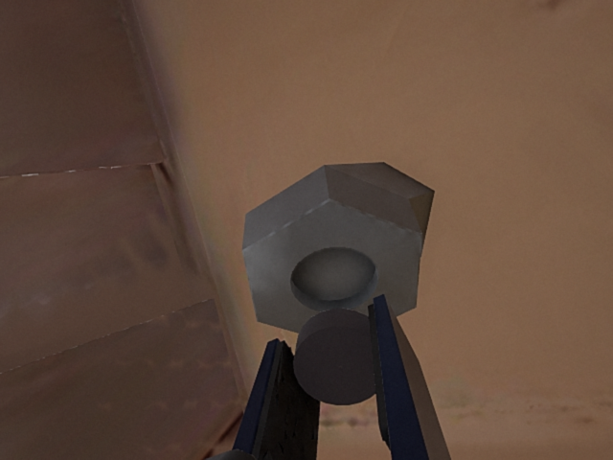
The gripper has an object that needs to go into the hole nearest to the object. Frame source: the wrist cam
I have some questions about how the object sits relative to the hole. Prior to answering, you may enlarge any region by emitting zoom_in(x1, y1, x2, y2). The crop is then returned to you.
zoom_in(230, 200, 480, 450)
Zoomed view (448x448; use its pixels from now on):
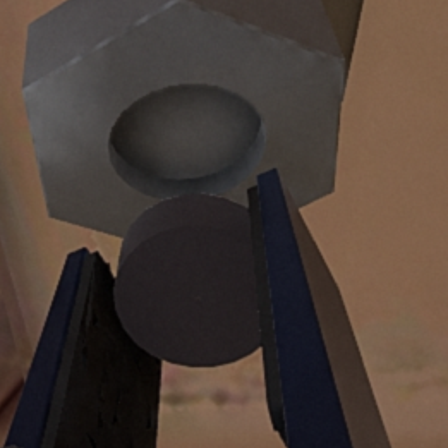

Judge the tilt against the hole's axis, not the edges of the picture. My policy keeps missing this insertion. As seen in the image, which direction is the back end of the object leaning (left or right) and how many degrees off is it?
Left, 5 degrees

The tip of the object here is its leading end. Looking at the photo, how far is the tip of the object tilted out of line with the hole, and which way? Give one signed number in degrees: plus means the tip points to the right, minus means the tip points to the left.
5°

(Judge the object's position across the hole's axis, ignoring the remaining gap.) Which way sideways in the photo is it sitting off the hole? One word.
left

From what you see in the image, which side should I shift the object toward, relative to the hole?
The right

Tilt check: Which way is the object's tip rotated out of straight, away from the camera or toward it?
The tip is rotated 17° away from the camera.

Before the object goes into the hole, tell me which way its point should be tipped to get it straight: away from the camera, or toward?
Toward
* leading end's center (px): [198, 261]
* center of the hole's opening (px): [187, 145]
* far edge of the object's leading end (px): [205, 327]
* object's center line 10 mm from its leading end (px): [198, 297]
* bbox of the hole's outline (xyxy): [107, 83, 266, 201]
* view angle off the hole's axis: 43°
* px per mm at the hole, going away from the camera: 3.6
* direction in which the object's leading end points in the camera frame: [0.07, -0.35, 0.93]
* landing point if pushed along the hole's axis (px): [183, 145]
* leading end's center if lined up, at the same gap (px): [202, 261]
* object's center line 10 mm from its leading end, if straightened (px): [204, 309]
